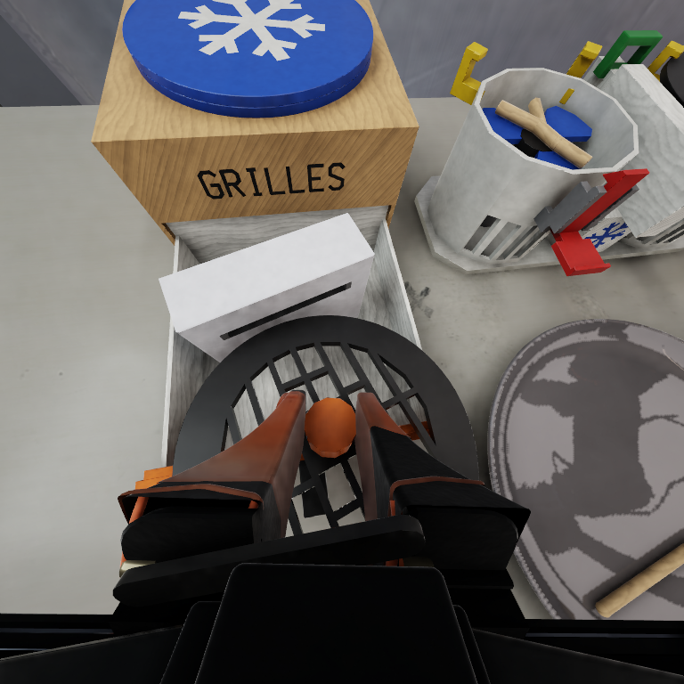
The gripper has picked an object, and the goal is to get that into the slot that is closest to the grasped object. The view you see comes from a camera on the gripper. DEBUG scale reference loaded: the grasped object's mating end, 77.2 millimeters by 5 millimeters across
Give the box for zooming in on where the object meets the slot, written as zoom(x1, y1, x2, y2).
zoom(100, 240, 390, 530)
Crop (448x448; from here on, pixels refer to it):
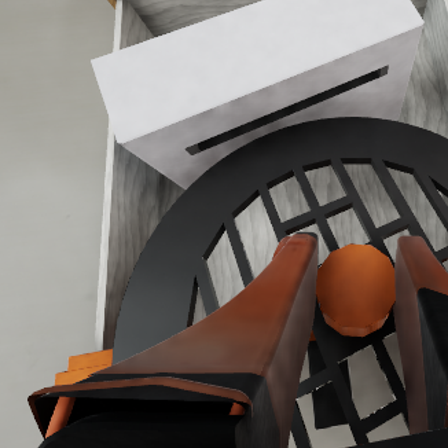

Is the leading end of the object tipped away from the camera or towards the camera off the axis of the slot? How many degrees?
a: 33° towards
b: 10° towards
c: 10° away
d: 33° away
c

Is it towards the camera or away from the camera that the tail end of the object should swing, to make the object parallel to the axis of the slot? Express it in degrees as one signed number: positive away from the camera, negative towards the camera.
10

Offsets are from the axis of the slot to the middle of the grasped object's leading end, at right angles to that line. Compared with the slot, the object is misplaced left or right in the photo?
Left

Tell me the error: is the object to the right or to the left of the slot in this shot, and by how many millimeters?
To the left, 8.8 millimeters

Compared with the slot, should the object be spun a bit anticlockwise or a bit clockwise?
anticlockwise

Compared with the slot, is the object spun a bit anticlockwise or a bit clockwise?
clockwise

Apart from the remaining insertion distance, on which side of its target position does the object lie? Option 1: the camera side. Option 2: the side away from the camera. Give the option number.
2

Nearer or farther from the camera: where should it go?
nearer
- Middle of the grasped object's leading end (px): (280, 132)
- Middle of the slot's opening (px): (293, 108)
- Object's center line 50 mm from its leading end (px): (327, 235)
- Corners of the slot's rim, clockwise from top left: (194, 144), (381, 68), (379, 77), (200, 151)
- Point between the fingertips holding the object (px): (358, 261)
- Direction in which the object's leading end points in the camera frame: [-0.44, -0.78, 0.45]
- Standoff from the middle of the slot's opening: 3.2 mm
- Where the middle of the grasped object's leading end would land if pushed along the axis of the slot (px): (277, 126)
